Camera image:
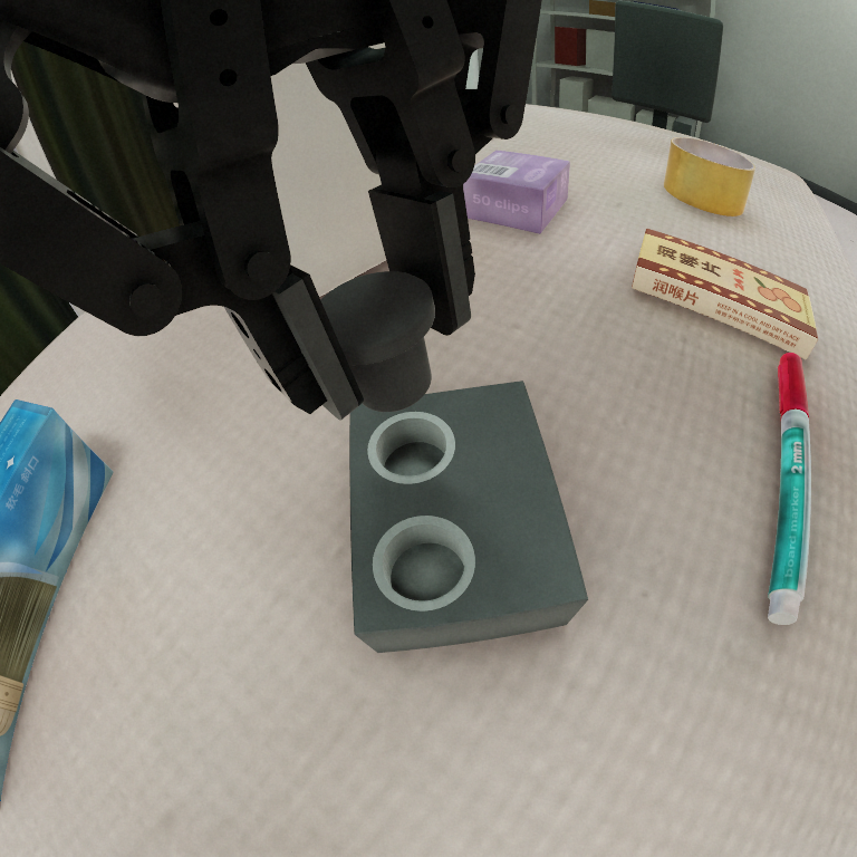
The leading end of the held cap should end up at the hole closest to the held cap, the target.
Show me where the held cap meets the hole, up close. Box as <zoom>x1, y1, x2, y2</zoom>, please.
<zoom>270, 250, 590, 570</zoom>
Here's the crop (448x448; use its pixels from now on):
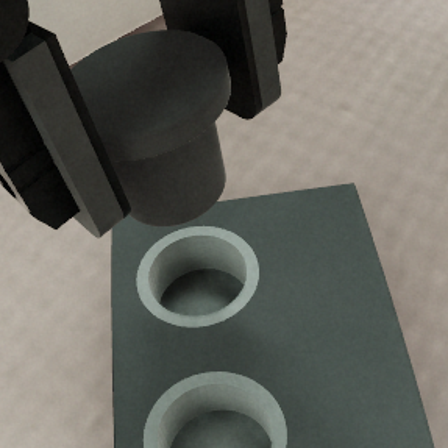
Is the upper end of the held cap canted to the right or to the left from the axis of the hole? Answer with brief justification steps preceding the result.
Lower end at [174, 188]
20 mm back along its center line: [147, 110]
If it were straight, that would be at [157, 110]
The difference has a component of 9.0 px to the left
At about 5.74 px/mm, that's 9.0 / 5.74 = 1.6 mm
Its upper end leans asin(1.6 / 20) = 5° that way, so its lower end points to the right
Final answer: Left
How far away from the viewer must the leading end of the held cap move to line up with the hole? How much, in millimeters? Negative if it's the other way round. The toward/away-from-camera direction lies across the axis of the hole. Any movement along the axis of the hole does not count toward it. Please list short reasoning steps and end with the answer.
Lower end at [174, 188], hole at [197, 273]
Gap along the axis ≈ 31.6 mm
Pushed straight in, it lands at [194, 280]
Its miss has a component of 5.9 px toward the viewer
Scale that way ≈ 3.42 px/mm
Offset = 5.9 / 3.42 = 1.7 mm
Final answer: 1.7
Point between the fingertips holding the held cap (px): [152, 118]
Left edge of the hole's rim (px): [148, 284]
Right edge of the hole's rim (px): [245, 263]
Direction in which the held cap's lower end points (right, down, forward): [0.18, 0.61, 0.77]
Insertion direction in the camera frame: [0.09, 0.61, 0.79]
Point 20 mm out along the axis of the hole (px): [185, 219]
